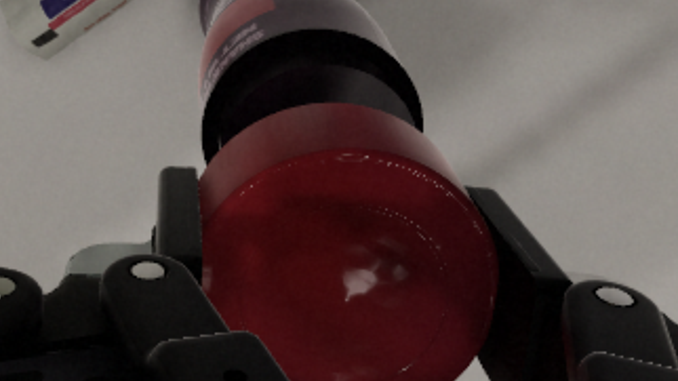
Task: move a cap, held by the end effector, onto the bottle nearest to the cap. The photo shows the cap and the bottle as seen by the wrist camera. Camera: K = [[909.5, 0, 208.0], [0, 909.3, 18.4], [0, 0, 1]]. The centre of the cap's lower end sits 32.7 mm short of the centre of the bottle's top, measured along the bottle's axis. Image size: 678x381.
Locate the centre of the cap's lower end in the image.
[325, 233]

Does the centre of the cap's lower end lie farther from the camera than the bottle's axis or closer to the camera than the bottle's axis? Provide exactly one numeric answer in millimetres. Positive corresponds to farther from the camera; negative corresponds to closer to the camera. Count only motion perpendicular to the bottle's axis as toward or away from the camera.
-2.8

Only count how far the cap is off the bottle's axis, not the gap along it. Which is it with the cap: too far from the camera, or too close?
Too close to the camera, 2.8 mm.

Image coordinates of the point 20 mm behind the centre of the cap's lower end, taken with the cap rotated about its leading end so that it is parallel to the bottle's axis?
[344, 303]

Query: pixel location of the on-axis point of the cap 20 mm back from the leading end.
[343, 297]

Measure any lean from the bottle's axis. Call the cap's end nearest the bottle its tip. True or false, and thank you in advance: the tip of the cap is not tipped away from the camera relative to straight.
False

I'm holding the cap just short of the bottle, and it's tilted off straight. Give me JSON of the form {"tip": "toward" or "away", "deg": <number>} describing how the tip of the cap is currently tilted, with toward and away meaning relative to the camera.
{"tip": "away", "deg": 3}

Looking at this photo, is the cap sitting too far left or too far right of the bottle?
It's sitting too far left.

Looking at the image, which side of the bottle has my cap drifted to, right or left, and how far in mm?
Left, 3.0 mm

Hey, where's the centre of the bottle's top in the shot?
[319, 157]

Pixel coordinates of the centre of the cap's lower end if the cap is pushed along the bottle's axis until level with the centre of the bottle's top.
[302, 149]

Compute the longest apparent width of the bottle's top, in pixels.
201 px

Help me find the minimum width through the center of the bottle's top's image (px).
178 px

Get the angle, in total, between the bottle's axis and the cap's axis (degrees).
3°

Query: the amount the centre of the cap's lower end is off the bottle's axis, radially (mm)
4.1 mm
